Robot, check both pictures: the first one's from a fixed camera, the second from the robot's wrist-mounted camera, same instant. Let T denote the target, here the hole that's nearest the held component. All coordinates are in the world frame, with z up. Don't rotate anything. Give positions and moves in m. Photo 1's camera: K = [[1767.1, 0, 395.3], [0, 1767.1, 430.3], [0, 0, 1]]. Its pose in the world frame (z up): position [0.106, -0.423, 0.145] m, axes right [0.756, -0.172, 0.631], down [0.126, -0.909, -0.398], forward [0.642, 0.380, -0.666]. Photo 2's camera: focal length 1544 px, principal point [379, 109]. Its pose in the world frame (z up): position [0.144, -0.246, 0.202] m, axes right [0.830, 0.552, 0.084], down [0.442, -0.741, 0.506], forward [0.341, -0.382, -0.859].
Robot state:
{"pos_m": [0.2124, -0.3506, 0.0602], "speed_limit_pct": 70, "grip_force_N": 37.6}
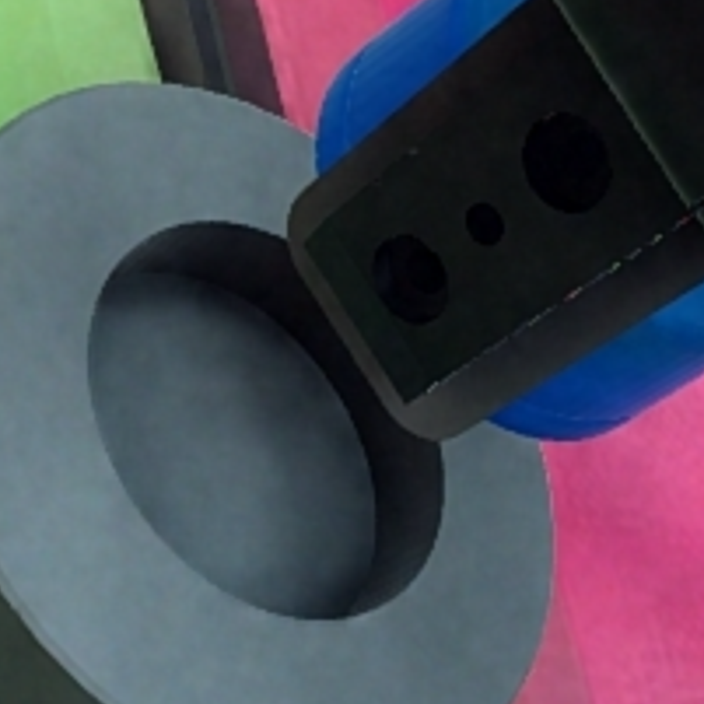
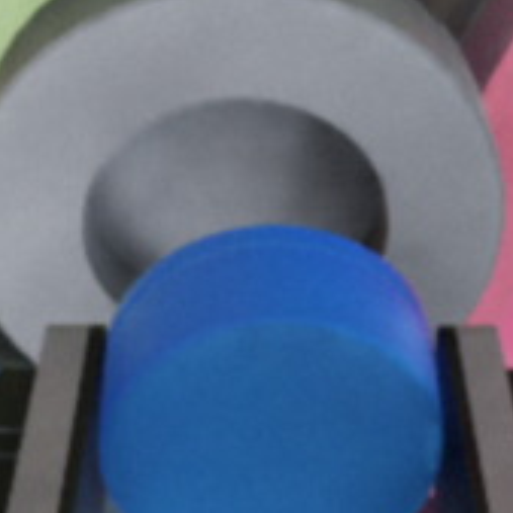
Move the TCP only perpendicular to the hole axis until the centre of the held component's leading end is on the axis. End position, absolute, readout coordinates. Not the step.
[0.2102, -0.3546, 0.0602]
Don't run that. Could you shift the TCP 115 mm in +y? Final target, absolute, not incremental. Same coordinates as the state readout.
[0.2124, -0.2356, 0.0602]
